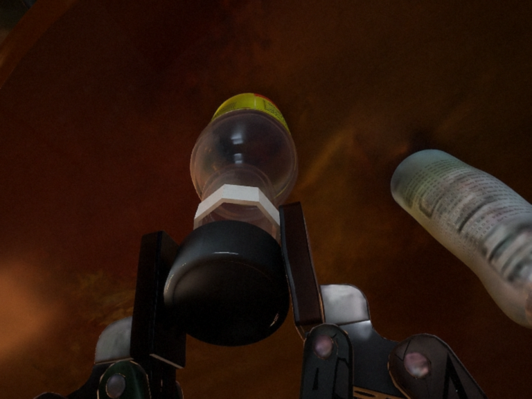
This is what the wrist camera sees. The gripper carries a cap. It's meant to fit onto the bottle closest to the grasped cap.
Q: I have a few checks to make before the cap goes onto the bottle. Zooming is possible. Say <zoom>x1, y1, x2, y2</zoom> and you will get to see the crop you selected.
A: <zoom>160, 170, 360, 370</zoom>
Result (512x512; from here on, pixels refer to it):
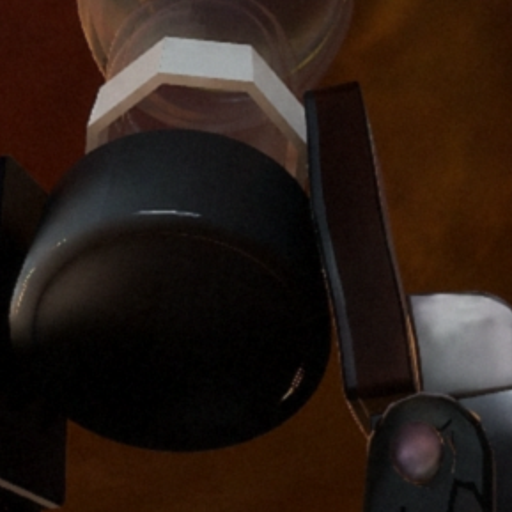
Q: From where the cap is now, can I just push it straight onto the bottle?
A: No. Tilt the cap's tail end 8° toward the camera, pivoting on its leading end. Shift the cap 0.0067 m toward the camera. Then guide it straight on.
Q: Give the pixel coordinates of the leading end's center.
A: (182, 244)
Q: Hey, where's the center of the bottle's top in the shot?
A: (193, 179)
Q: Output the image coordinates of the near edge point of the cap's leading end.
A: (193, 124)
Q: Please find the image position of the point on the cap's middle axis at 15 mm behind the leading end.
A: (172, 329)
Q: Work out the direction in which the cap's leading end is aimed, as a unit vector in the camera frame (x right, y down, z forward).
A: [0.00, -0.49, 0.87]
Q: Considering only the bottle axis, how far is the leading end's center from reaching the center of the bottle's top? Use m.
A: 0.0047 m
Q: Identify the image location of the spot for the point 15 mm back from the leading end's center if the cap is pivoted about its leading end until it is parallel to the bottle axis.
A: (174, 313)
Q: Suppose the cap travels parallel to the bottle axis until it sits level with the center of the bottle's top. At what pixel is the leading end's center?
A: (184, 225)
